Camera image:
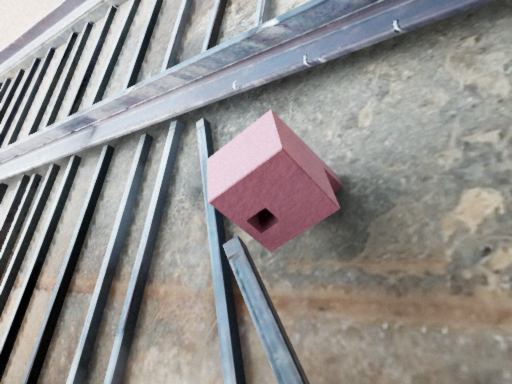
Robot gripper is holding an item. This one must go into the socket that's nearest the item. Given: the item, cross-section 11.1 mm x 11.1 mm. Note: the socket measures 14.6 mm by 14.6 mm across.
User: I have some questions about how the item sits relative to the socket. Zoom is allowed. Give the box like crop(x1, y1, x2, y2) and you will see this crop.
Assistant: crop(170, 170, 330, 330)
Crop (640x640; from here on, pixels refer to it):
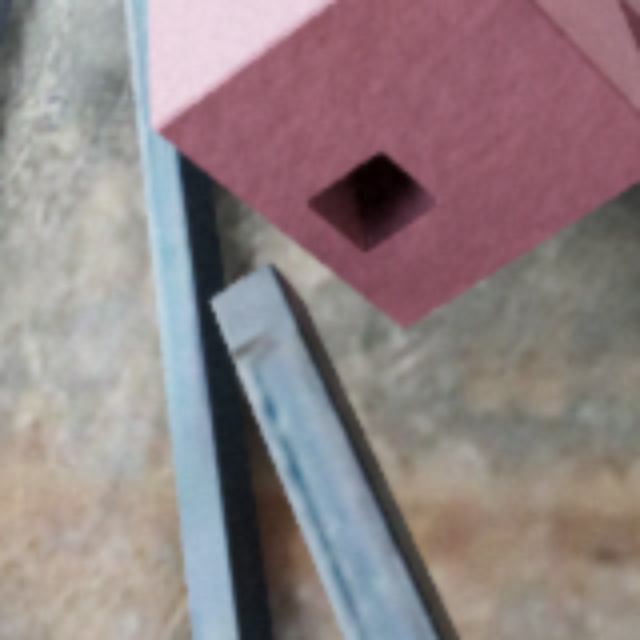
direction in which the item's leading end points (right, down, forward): [-0.33, -0.57, 0.75]
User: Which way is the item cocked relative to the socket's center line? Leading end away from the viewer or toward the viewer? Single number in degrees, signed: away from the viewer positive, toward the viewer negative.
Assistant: 0
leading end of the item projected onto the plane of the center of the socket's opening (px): [254, 279]
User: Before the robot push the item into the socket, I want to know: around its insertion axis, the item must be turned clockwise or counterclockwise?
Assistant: Counterclockwise
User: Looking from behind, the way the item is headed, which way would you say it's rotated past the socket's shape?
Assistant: Clockwise.
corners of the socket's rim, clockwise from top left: [303, 203], [381, 150], [441, 203], [365, 253]
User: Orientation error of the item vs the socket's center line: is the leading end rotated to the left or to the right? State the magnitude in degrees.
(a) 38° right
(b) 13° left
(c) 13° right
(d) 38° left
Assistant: b
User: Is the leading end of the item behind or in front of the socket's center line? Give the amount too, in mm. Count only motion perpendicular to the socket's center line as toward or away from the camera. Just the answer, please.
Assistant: 12.4 mm behind
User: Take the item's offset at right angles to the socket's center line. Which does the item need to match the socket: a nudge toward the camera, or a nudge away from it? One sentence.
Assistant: It needs a nudge toward the camera.
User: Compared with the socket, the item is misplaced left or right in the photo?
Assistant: Left
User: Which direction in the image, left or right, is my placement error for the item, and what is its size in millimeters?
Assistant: Left, 19.1 mm
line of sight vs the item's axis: 47°
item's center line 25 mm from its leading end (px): [308, 419]
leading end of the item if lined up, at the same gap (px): [376, 222]
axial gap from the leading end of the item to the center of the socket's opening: 4.1 mm
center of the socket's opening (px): [373, 203]
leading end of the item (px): [256, 298]
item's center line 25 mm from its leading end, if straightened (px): [267, 428]
